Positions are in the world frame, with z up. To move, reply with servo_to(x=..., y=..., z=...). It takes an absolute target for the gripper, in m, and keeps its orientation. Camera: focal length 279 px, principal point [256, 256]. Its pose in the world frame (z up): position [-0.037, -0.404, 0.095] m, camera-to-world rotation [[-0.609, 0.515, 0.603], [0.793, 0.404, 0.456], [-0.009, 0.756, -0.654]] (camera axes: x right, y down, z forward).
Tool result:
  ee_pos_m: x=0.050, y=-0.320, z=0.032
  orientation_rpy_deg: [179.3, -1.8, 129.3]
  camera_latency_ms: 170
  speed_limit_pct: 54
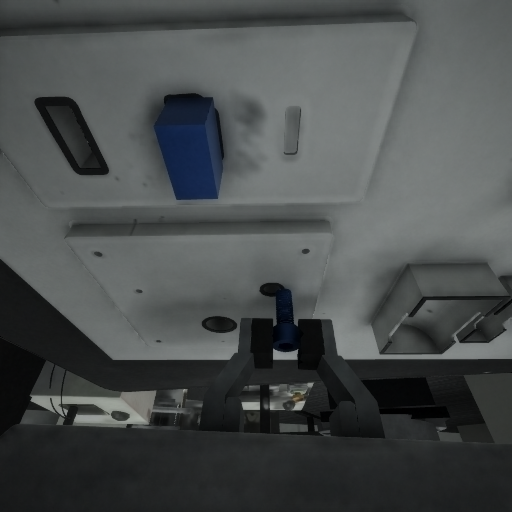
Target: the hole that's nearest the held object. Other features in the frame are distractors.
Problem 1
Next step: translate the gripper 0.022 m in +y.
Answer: servo_to(x=0.050, y=-0.298, z=0.032)

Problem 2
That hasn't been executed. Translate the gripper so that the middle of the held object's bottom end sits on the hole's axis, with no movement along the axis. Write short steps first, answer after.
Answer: Now at x=0.050, y=-0.320, z=0.032
Move by x=0.003, y=-0.005, z=0.000
x: 0.050 + 0.003 = 0.053
y: -0.320 - 0.005 = -0.325
z: 0.032 + 0.000 = 0.032
So: servo_to(x=0.053, y=-0.325, z=0.032)

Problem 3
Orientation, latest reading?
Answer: [179.3, -1.8, 129.3]
